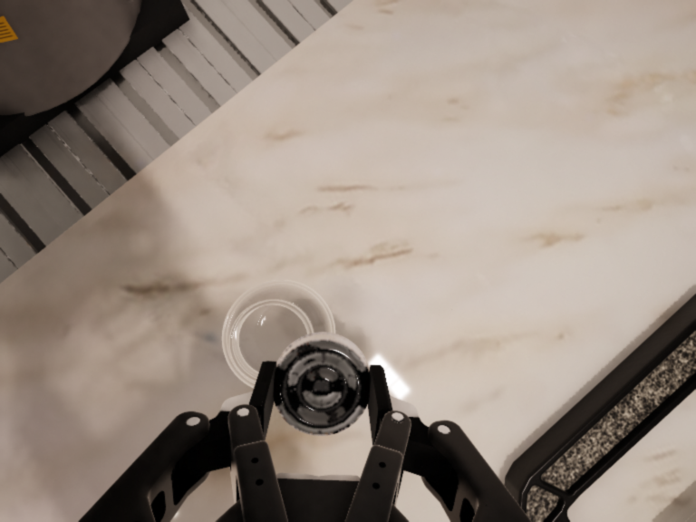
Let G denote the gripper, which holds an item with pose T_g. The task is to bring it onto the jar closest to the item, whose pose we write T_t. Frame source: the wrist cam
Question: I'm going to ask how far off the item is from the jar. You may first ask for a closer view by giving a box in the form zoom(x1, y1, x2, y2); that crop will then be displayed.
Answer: zoom(160, 180, 470, 490)
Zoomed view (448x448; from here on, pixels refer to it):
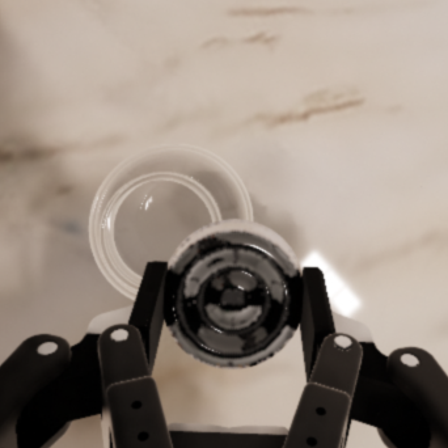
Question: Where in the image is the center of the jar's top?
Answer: [159, 234]
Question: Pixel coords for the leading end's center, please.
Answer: [233, 287]
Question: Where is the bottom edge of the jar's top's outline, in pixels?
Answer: [158, 296]
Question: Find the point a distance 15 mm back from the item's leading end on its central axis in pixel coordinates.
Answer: [233, 302]
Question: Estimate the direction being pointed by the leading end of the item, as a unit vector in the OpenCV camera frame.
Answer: [-0.06, -0.05, 1.00]
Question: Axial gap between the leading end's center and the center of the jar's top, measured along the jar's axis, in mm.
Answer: Can't tell exactly from nearly end-on: roughly 5 to 29 mm. A look from the side would settle it.
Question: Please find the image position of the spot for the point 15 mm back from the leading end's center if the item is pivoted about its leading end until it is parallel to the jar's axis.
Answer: [233, 295]
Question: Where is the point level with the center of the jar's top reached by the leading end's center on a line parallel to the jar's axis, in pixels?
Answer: [234, 282]
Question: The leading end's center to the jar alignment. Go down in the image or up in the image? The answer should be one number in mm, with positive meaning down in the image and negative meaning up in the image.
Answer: -19.2
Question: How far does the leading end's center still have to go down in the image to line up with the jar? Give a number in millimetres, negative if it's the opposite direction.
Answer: -19.2
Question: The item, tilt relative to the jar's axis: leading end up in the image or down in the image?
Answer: up
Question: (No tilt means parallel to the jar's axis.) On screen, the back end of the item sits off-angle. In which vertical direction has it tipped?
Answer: Down
